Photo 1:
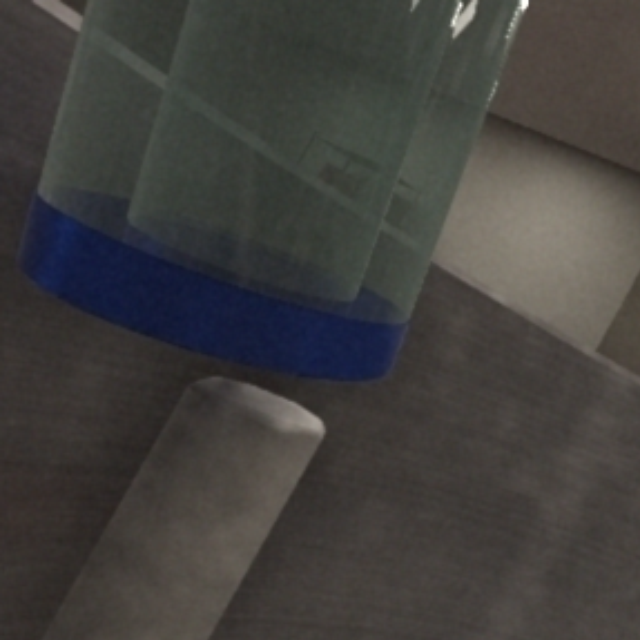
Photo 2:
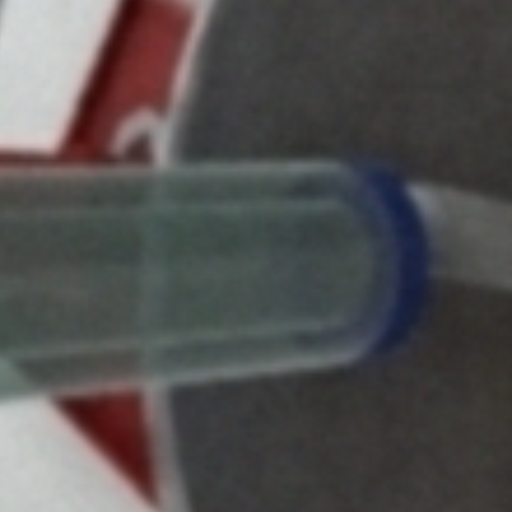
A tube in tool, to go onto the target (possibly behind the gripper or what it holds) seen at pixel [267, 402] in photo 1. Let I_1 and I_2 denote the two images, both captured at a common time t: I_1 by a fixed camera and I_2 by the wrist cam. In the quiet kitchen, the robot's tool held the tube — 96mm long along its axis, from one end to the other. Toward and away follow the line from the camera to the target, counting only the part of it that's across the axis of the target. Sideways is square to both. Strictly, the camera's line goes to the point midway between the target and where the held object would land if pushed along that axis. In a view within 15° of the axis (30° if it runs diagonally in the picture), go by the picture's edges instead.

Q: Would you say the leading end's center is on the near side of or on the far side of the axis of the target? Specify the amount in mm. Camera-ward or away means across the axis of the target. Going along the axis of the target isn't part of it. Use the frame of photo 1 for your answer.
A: 2.9 mm to the near side
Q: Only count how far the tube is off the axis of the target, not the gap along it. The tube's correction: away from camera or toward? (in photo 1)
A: Away from the camera.
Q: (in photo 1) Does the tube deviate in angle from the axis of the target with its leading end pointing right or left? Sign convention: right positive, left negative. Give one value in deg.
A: 9
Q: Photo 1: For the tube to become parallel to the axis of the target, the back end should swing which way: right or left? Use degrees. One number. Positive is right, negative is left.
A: 9
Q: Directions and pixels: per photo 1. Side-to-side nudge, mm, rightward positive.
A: 5.7 mm
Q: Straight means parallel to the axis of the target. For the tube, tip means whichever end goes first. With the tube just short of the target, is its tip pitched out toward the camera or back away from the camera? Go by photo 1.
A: Back away from the camera
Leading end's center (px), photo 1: [233, 319]
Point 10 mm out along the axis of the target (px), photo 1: [315, 318]
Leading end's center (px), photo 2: [363, 261]
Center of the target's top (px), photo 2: [408, 224]
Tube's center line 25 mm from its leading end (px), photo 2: [222, 270]
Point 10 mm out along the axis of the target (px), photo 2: [358, 213]
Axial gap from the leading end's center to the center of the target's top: 6.8 mm
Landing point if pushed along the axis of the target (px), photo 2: [397, 267]
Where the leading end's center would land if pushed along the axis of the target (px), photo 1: [197, 381]
